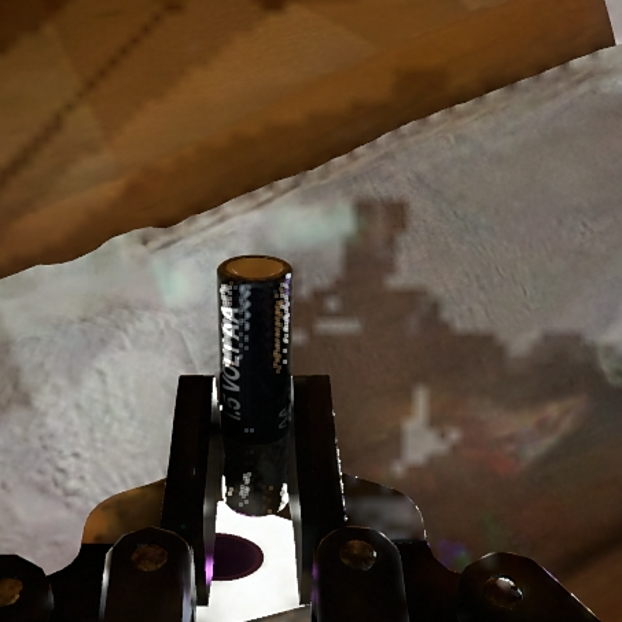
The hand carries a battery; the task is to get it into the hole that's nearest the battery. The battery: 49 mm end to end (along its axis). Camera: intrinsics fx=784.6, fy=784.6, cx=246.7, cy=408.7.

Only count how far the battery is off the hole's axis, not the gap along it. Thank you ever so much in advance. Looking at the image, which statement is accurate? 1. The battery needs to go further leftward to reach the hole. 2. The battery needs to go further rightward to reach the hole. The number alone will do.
1

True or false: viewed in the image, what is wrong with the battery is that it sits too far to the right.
True

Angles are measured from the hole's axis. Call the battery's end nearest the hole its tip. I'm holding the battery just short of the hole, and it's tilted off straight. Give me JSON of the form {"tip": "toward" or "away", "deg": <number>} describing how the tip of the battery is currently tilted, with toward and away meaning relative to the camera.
{"tip": "away", "deg": 11}

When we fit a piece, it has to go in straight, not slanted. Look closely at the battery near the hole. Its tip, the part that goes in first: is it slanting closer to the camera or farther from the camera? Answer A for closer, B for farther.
B

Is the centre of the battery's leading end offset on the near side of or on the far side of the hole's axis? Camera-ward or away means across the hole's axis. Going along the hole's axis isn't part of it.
far side

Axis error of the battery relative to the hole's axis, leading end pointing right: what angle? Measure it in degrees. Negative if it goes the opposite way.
1

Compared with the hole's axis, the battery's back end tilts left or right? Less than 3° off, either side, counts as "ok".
ok
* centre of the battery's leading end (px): (255, 501)
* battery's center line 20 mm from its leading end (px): (259, 415)
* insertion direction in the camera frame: [-0.05, 0.94, 0.33]
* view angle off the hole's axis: 60°
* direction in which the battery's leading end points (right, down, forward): [-0.02, 0.87, 0.50]
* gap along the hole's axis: 12 mm
